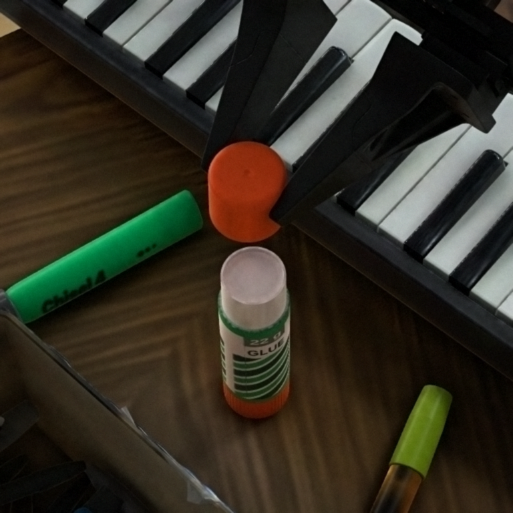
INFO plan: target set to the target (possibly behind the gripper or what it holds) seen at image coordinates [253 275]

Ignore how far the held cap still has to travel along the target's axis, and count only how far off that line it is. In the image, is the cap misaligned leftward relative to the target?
Yes
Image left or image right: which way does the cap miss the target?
Image left
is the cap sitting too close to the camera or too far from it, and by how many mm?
too far from the camera, 6.9 mm
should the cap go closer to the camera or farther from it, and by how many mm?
closer to the camera, 6.9 mm
